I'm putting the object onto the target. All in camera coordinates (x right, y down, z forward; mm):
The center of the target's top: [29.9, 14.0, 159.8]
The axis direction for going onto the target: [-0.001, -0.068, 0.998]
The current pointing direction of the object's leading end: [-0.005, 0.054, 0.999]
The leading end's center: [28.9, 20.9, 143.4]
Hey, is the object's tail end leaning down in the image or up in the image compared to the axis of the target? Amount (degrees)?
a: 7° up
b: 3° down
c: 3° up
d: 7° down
a
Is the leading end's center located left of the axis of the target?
Yes
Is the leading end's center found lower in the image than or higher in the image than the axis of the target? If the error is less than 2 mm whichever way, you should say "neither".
Lower
